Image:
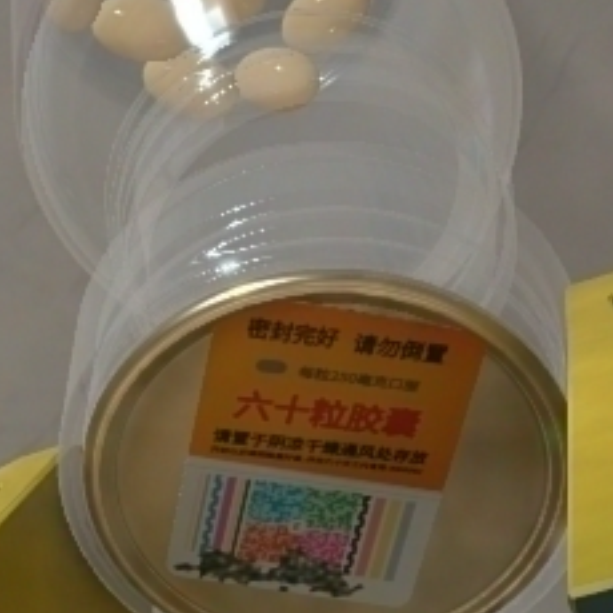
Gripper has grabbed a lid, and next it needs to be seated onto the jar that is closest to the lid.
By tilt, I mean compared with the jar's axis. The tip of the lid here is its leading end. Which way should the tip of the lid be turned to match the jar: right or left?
Left

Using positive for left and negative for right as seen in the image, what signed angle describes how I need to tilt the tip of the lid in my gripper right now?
9°

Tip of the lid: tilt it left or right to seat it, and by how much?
Left by 9°

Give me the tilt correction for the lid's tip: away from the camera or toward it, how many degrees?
Away from the camera, 2°

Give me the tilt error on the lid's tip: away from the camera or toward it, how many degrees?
Toward the camera, 2°

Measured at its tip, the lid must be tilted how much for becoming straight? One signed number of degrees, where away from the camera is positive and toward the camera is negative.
+2°

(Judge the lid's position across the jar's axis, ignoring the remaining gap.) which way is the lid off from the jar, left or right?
left

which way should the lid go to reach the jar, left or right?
right

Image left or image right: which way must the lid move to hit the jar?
Image right
